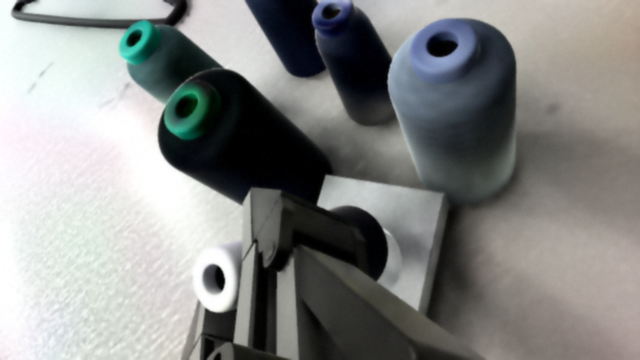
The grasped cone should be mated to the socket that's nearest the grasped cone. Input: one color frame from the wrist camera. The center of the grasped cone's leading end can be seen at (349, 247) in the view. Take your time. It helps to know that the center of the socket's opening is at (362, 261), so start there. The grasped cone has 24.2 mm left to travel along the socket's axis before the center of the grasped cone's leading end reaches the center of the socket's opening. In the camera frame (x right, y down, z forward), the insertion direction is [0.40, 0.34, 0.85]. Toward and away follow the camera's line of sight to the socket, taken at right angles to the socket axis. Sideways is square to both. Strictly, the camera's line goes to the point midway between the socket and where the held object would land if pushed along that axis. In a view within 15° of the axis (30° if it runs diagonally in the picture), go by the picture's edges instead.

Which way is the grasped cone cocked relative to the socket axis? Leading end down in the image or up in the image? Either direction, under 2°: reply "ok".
up
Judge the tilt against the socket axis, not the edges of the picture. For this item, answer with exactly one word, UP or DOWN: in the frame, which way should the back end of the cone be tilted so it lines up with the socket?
UP
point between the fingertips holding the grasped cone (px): (259, 245)
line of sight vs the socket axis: 19°
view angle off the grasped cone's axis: 27°
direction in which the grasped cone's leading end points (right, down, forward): [0.52, 0.05, 0.86]
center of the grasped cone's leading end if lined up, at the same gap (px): (347, 253)
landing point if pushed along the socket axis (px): (363, 255)
